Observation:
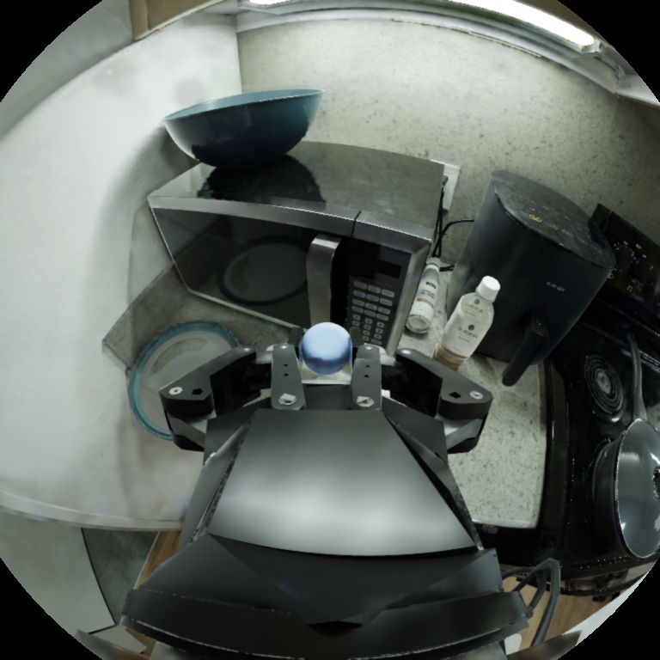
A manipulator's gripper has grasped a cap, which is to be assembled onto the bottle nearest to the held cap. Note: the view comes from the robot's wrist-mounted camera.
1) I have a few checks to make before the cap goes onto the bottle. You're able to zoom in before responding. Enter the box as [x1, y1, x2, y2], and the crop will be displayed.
[270, 340, 380, 450]
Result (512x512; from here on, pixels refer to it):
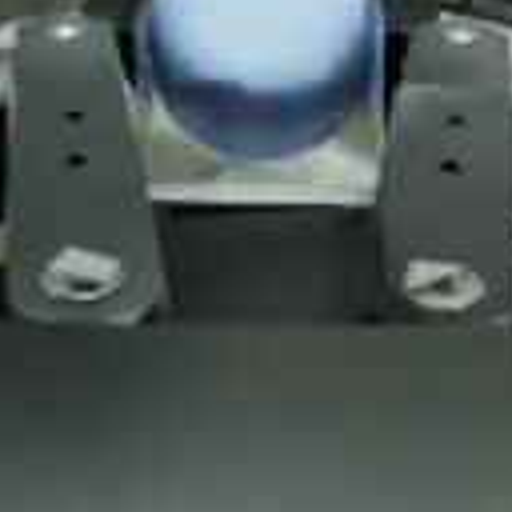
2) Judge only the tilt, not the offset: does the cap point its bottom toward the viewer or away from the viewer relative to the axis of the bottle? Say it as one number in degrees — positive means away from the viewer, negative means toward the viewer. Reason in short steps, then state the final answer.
If it were straight, the cap would be seen about 32° from end-on
It's seen about 26° from end-on
Its top leans 32 - 26 = 6° toward the viewer, so its bottom points away from the viewer
Answer: 6
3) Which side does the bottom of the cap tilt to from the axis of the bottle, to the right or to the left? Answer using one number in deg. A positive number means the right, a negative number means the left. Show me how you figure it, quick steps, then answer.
Bottom at (264, 57)
10 mm back along its center line: (264, 25)
If it were straight, that would be at (264, 18)
The difference has a component of 0.5 px to the right
At about 7.29 px/mm, that's 0.5 / 7.29 = 0.1 mm
Its top leans asin(0.1 / 10) = 1° that way, so its bottom points to the left
Answer: -1
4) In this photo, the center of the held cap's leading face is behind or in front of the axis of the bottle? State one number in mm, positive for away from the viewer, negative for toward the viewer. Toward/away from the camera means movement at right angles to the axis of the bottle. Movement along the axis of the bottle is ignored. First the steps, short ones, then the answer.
Bottom at (264, 57), bottle at (265, 234)
Gap along the axis ≈ 34.3 mm
Pushed straight on, it lands at (265, 167)
Its miss has a component of 67.2 px away from the viewer
Scale that way ≈ 5.45 px/mm
Offset = 67.2 / 5.45 = 12.3 mm
Answer: 12.3
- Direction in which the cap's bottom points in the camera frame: [-0.01, 0.51, 0.86]
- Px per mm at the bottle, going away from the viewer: 5.6
